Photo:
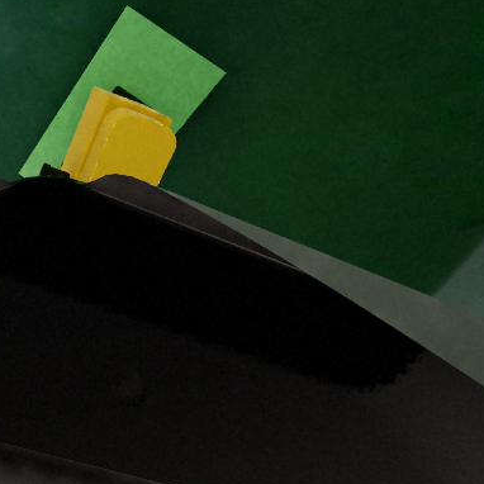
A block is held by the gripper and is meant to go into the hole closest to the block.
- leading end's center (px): (98, 147)
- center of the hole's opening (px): (108, 146)
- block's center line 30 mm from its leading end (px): (108, 166)
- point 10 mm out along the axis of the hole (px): (108, 152)
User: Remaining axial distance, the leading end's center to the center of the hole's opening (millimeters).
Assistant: Can't tell exactly from this far: roughly 4 to 23 mm. A closer look would help.
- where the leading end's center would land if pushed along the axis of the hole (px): (99, 140)
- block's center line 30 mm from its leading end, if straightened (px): (93, 166)
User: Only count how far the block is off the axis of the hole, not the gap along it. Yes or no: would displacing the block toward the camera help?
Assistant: No
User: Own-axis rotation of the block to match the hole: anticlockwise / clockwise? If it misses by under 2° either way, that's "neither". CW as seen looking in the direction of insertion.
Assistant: clockwise
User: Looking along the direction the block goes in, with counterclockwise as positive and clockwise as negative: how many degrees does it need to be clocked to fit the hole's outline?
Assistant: -12°
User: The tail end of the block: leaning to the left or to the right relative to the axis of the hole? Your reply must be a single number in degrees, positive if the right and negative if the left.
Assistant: 14
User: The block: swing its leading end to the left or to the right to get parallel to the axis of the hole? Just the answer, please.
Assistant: right
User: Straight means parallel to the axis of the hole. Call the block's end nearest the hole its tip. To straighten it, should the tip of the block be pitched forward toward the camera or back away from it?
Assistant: The tip should be pitched forward toward the camera.
